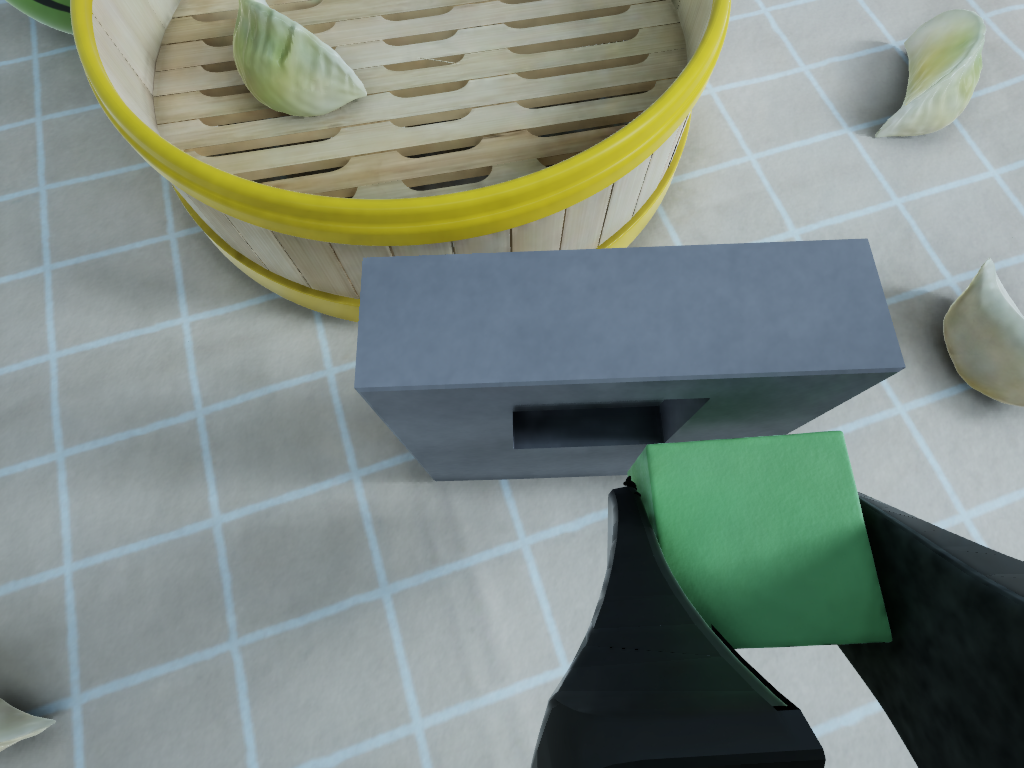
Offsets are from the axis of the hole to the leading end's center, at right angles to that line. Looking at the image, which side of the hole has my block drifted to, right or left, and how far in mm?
Right, 24.7 mm

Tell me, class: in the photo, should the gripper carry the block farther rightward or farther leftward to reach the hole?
It should carry it farther leftward.

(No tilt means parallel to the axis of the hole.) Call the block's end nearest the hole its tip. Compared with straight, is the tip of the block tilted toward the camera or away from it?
The tip is tilted 2° toward the camera.

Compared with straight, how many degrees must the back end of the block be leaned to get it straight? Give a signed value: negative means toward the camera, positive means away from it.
-2°

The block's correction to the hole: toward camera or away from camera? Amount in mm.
Away from camera, 4.6 mm.
